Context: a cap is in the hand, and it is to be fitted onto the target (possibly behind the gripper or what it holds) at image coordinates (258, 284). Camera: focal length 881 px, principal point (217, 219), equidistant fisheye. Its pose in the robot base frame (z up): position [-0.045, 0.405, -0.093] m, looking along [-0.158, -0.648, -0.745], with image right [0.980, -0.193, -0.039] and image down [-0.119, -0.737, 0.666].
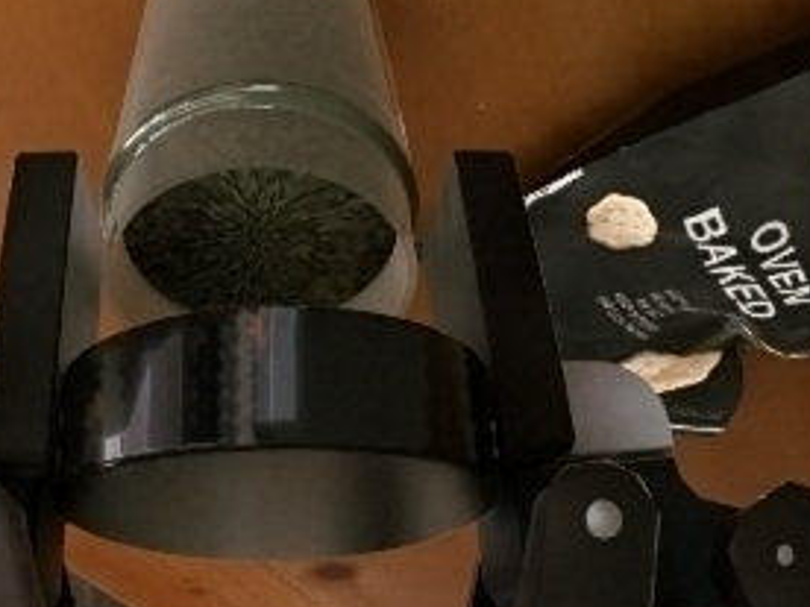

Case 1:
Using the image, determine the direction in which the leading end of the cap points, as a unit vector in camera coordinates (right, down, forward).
[0.02, -0.83, 0.56]
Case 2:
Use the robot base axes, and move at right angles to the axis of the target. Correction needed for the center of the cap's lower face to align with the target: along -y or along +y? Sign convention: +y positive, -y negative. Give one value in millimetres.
-5.0
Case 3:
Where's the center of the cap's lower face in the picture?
(274, 403)
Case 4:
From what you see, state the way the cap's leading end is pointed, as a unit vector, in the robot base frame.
[0.03, 0.25, -0.97]
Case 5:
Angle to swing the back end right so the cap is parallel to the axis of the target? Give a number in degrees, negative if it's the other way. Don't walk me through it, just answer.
-0.7
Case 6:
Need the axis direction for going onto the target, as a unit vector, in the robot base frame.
[0.00, 0.00, -1.00]
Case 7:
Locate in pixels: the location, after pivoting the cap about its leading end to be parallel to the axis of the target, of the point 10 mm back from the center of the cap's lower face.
(274, 485)
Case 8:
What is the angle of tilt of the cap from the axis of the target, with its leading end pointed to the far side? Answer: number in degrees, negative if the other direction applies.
-14.5
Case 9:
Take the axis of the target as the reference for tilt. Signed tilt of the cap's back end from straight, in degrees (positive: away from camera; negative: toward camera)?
+14.5°
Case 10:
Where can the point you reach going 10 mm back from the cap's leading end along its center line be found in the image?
(275, 495)
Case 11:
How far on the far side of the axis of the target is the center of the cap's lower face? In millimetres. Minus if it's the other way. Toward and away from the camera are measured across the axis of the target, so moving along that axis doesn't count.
-5.4
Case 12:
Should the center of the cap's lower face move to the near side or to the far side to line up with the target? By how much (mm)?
Far side, 5.4 mm
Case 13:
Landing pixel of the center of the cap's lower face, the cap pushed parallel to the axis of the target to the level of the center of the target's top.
(273, 254)
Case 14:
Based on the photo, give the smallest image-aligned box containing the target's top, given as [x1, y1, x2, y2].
[100, 160, 417, 381]
